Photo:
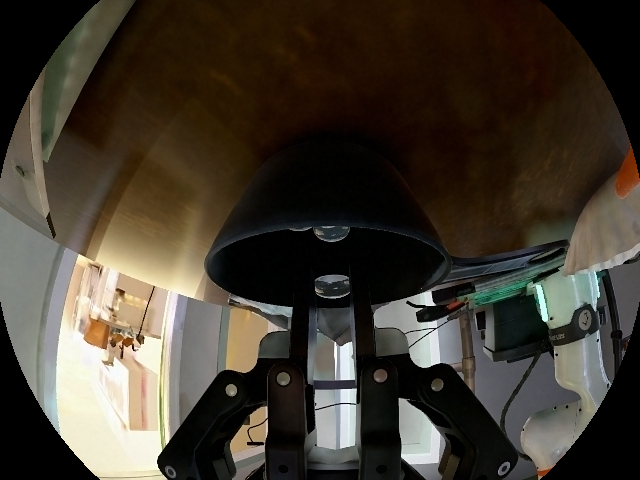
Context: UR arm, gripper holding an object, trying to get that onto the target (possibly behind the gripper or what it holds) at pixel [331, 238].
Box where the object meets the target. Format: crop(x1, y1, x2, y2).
crop(300, 220, 420, 340)
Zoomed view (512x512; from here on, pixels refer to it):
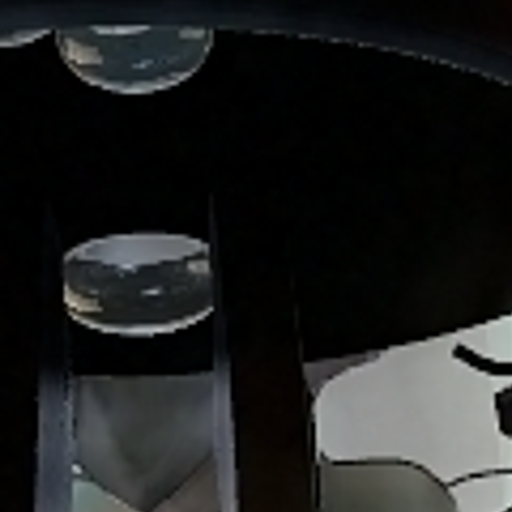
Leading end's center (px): x=139, y=250
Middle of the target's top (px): x=135, y=76
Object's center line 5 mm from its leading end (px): x=140, y=295
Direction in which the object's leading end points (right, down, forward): [-0.02, -0.91, 0.42]
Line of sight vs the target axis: 62 deg
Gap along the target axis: 21.7 mm
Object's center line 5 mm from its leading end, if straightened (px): x=139, y=294
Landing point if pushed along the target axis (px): x=135, y=76
